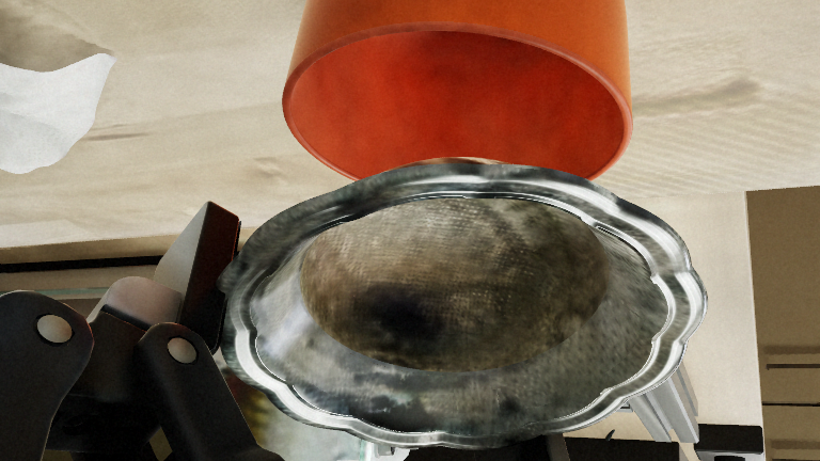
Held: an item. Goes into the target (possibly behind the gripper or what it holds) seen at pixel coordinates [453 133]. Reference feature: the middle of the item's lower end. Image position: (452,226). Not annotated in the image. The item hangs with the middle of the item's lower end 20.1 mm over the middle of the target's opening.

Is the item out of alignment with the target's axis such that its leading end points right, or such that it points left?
left
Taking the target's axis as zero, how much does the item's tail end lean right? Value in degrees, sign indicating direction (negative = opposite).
6
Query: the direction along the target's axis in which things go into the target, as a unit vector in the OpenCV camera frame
[0.11, -0.92, 0.39]
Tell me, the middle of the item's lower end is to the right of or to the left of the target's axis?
right
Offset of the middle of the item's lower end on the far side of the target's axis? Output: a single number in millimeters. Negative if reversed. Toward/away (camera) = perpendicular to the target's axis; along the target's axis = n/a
4
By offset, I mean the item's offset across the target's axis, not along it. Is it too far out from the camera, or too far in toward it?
Too far out from the camera, 4 mm.
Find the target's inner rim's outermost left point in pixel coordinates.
(290,118)
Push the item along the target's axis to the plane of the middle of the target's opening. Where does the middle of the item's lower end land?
(460,142)
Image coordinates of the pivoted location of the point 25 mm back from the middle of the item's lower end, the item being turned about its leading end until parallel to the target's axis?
(441,340)
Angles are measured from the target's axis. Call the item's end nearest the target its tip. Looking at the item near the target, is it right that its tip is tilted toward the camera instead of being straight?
No
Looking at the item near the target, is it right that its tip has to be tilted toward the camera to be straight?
Yes
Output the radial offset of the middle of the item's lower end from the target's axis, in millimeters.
4 mm
